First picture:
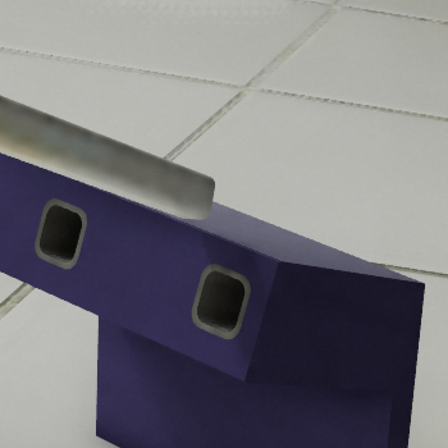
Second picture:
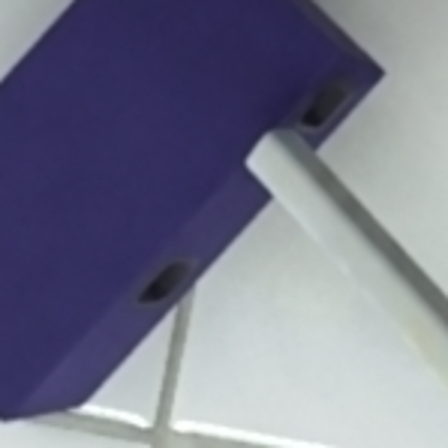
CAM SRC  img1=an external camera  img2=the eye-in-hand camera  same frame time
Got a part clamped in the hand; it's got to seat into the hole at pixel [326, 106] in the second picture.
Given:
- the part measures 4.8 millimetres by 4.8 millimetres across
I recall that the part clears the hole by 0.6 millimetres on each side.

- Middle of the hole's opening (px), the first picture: [220, 301]
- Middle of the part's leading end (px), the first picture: [195, 197]
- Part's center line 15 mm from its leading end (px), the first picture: [97, 160]
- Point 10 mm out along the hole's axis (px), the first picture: [155, 293]
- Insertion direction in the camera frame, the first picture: [0.48, 0.01, 0.88]
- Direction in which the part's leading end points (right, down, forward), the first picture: [0.44, 0.12, 0.89]
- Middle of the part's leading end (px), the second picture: [271, 148]
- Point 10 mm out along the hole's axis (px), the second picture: [389, 169]
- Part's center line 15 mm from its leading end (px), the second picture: [367, 252]
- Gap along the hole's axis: 2.7 mm
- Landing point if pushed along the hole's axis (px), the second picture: [254, 129]
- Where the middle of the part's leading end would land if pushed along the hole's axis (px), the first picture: [212, 200]

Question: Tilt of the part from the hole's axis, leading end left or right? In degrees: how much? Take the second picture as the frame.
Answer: 1.5° right

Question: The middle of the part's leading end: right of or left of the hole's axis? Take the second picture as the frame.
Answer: Left

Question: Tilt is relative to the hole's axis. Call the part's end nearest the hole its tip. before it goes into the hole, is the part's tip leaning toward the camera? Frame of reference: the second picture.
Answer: no

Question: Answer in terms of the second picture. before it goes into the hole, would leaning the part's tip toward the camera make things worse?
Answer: no

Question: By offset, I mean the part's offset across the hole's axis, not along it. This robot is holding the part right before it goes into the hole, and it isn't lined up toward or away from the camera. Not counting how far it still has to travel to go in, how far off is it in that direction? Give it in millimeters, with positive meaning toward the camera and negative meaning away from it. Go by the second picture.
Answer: +8.8 mm

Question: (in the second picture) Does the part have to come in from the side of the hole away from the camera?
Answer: No

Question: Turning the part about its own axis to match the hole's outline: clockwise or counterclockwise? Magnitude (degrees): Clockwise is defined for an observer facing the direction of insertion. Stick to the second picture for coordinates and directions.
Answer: 13.5° clockwise

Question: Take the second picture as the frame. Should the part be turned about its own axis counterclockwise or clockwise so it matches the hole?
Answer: Clockwise

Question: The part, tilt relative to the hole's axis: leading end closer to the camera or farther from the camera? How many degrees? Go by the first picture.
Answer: 1.1° farther
